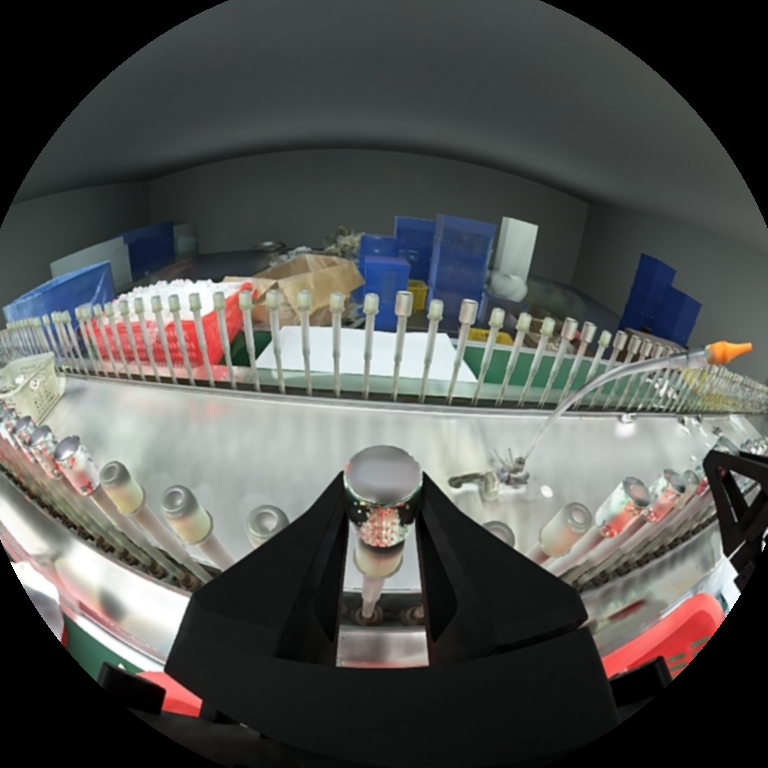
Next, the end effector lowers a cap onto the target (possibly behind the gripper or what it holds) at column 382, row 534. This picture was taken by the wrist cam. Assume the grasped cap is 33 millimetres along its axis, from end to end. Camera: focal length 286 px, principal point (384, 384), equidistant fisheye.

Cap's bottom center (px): (381, 518)
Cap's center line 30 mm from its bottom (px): (383, 476)
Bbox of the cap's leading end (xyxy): [350, 492, 413, 547]
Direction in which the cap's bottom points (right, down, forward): [-0.02, 0.81, 0.58]
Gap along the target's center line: 5.6 mm
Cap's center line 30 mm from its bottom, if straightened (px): (389, 475)
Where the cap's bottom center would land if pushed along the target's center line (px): (380, 524)
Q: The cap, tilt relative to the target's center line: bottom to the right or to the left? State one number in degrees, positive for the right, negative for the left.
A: 4
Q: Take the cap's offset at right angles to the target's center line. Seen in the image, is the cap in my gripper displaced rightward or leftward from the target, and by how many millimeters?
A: Leftward, 1.3 mm
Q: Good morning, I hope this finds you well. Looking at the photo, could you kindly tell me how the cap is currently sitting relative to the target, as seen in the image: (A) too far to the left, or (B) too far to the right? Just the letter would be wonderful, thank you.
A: A
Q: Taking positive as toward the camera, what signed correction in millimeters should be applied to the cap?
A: +4.6 mm
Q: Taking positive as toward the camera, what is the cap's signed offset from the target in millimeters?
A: -4.6 mm
